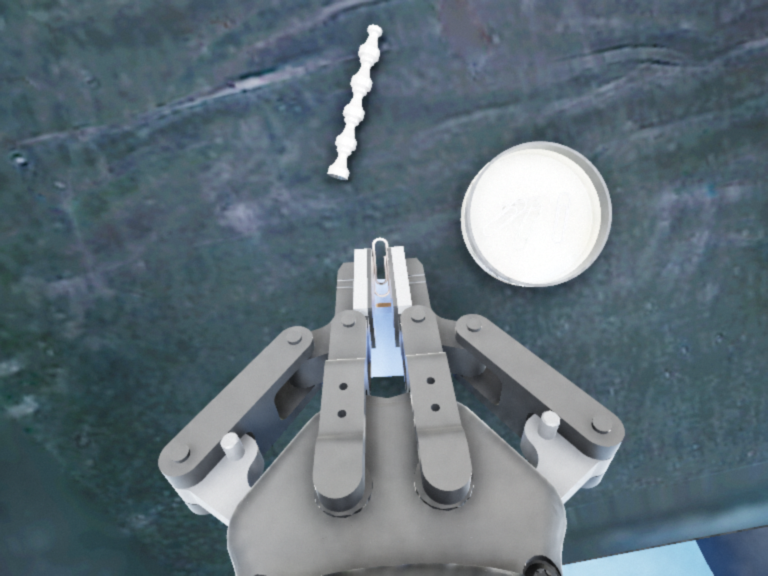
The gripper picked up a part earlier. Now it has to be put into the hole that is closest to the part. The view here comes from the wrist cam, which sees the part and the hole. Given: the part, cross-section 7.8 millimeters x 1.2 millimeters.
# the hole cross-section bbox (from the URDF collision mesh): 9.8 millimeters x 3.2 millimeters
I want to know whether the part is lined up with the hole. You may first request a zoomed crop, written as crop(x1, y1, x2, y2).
crop(330, 220, 440, 330)
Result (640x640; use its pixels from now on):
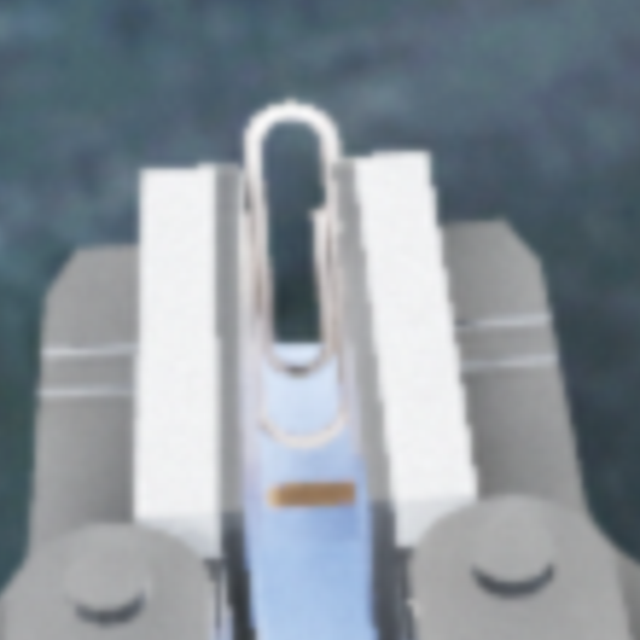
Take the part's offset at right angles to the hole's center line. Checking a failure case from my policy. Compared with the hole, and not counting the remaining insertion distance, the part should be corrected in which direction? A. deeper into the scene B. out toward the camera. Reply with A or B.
A
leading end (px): (306, 448)
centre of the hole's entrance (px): (333, 493)
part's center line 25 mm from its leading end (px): (284, 146)
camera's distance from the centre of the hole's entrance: 21.4 cm
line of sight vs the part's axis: 59.2°
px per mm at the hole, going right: 13.0
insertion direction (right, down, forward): [0.04, 0.86, 0.51]
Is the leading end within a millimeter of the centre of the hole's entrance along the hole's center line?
no
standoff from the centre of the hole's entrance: 5.3 mm
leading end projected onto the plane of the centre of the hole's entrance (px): (309, 507)
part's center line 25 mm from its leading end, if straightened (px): (290, 149)
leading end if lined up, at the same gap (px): (331, 434)
